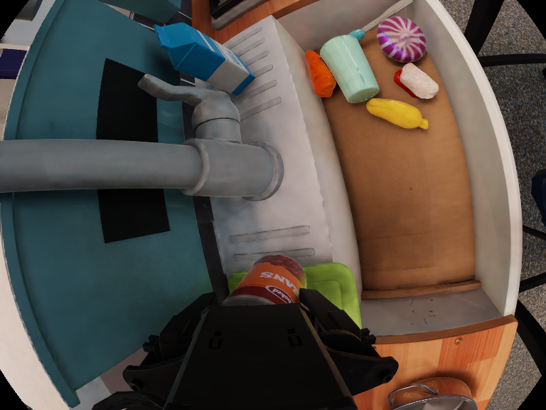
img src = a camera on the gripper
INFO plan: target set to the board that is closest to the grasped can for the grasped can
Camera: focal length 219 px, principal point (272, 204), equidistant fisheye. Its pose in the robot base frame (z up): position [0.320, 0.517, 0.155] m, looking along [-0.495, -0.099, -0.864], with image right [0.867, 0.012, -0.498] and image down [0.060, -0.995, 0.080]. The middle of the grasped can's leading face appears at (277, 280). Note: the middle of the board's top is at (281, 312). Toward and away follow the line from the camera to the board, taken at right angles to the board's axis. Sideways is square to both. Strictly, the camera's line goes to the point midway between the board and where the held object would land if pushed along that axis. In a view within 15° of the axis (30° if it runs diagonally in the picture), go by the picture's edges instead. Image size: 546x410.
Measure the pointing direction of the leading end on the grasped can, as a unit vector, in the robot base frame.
[-0.28, 0.04, -0.96]
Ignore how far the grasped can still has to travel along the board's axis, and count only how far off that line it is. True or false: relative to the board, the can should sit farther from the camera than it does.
True
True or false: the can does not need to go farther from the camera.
False
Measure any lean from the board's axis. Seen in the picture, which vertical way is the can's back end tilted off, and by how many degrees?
Down, 14.3°
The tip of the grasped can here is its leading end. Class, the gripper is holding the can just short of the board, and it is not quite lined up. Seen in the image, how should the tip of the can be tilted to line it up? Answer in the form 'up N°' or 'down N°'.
down 14.3°
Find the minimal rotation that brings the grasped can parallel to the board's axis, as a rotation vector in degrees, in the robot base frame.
[-2, -17, 0]
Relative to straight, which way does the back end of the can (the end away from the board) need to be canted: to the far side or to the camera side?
Far side
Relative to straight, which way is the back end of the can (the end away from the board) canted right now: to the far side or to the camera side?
Camera side
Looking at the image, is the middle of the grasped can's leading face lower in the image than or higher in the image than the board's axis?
higher
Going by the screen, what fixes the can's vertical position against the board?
Bring it lower
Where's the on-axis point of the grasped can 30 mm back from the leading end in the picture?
(267, 301)
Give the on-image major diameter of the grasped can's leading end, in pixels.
58 px
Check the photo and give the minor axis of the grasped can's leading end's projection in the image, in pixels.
50 px
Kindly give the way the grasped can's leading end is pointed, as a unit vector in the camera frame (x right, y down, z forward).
[0.23, -0.13, 0.96]
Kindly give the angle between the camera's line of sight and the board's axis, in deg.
41.9°
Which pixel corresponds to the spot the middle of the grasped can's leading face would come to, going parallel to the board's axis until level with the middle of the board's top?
(284, 276)
